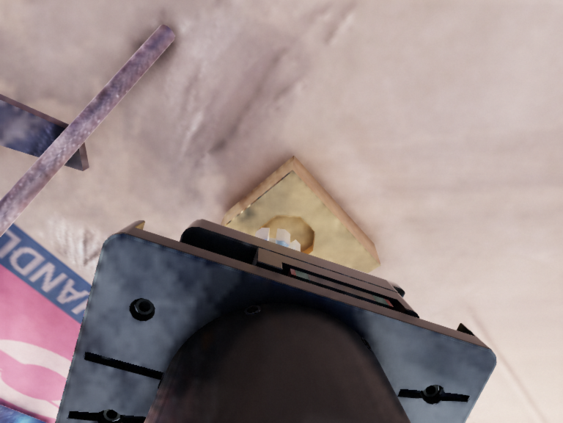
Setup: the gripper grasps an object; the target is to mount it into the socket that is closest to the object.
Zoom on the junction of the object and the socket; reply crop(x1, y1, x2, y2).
crop(210, 160, 350, 300)
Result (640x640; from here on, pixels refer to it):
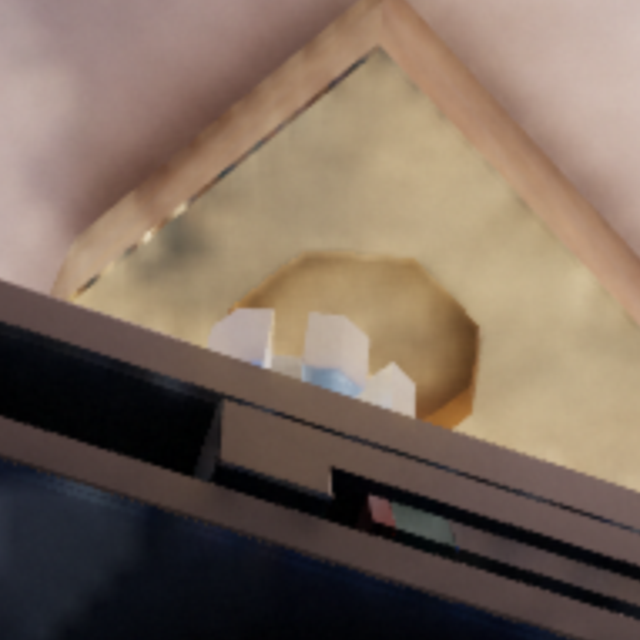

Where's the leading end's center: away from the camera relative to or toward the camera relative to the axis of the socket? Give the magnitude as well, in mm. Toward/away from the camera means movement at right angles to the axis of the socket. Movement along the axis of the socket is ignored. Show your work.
Leading end at (287, 414), socket at (351, 362)
Gap along the axis ≈ 25.4 mm
Pushed straight in, it lands at (305, 308)
Its miss has a component of 47.8 px toward the camera
Scale that way ≈ 6.08 px/mm
Offset = 47.8 / 6.08 = 7.9 mm
So: Toward, 7.9 mm

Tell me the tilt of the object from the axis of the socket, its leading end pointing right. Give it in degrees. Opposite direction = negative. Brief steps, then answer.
Leading end at (287, 414)
10 mm back along its center line: (280, 464)
If it were straight, that would be at (279, 464)
The difference has a component of 0.5 px right
At about 8.54 px/mm, that's 0.5 / 8.54 = 0.1 mm
Its back end leans asin(0.1 / 10) = 1° that way, so its leading end points left
So: -1

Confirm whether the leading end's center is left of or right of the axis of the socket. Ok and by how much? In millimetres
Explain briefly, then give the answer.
Leading end at (287, 414), socket at (351, 362)
Gap along the axis ≈ 25.4 mm
Pushed straight in, it lands at (305, 308)
Its miss has a component of 53.4 px left
Scale that way ≈ 7.19 px/mm
Offset = 53.4 / 7.19 = 7.4 mm
So: Left, 7.4 mm
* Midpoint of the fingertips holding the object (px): (271, 472)
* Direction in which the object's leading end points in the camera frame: [0.07, -0.48, 0.88]
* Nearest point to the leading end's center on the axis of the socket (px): (340, 473)
